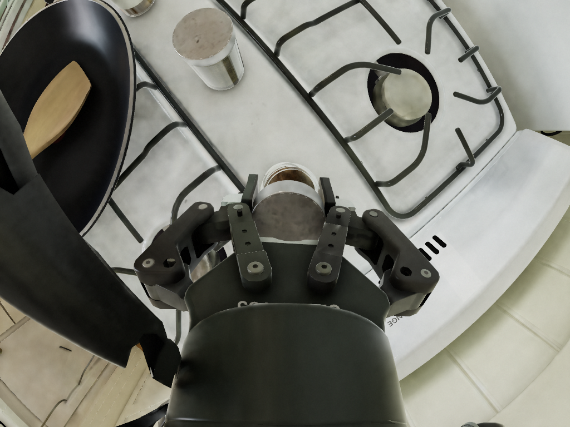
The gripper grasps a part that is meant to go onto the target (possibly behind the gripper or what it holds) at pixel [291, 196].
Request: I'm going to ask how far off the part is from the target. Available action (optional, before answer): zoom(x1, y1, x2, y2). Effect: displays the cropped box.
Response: zoom(210, 150, 360, 300)
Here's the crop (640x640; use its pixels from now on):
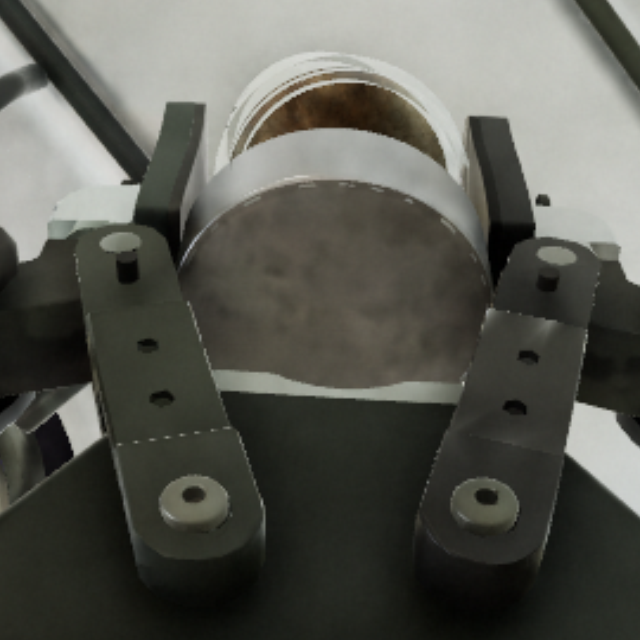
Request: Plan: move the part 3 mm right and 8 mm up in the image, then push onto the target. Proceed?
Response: Not yet. Swing the part's back end 4 degrees right and 23 degrees up in the image, pivoting on its leading end. Then make that move, and slide it straight on.
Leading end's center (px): (333, 261)
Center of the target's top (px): (349, 195)
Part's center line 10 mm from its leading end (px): (332, 302)
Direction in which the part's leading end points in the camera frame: [0.02, -0.57, 0.82]
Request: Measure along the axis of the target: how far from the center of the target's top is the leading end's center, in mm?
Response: Hard to tell when looking along the axis: probably 0 to 17 mm. A look from the side would settle it.
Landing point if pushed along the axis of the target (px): (328, 247)
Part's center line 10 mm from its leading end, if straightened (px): (337, 275)
